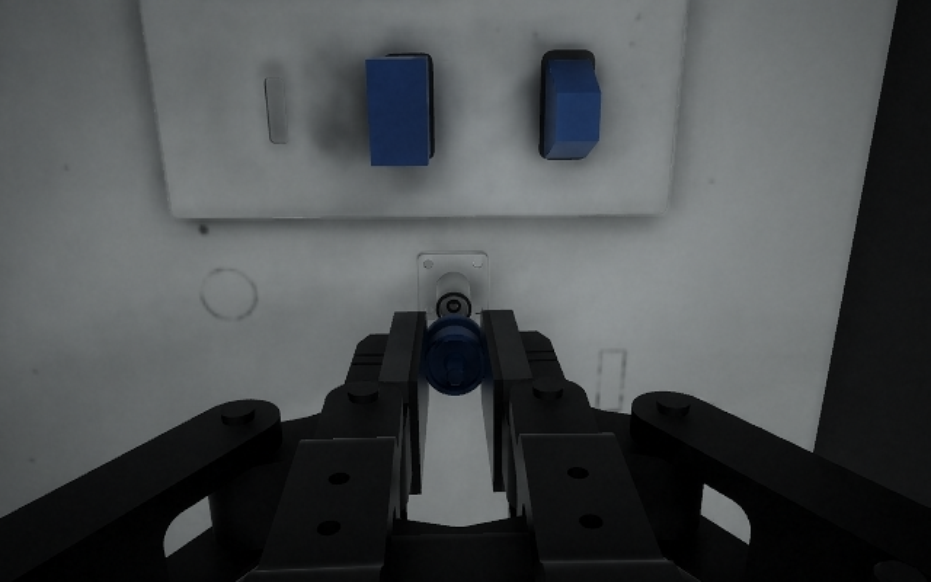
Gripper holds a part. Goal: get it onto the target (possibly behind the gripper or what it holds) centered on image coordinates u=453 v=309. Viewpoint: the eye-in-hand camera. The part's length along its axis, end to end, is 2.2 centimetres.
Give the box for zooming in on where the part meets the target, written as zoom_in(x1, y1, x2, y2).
zoom_in(340, 270, 500, 430)
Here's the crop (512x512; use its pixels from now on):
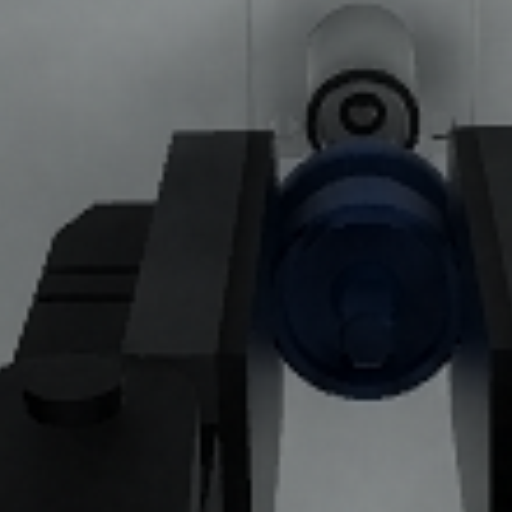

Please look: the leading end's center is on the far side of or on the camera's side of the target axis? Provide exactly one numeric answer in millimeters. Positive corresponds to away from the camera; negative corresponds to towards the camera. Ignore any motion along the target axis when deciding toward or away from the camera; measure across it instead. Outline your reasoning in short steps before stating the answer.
Leading end at [364, 237], target at [362, 125]
Gap along the axis ≈ 7.9 mm
Pushed straight on, it lands at [363, 193]
Its miss has a component of 67.7 px away from the camera
Scale that way ≈ 12.66 px/mm
Offset = 67.7 / 12.66 = 5.3 mm
=> +5.3

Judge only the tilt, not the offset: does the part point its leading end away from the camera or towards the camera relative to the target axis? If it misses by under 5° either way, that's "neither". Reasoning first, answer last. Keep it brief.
If it were straight, the part would be seen about 24° from end-on
It's seen about 16° from end-on
Its tail end leans 24 - 16 = 8° towards the camera, so its leading end points away from the camera
=> Away

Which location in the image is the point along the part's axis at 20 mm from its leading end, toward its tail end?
[365, 329]

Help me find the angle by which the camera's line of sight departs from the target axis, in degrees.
22°

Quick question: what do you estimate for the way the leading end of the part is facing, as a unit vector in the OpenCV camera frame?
[-0.02, -0.21, 0.98]
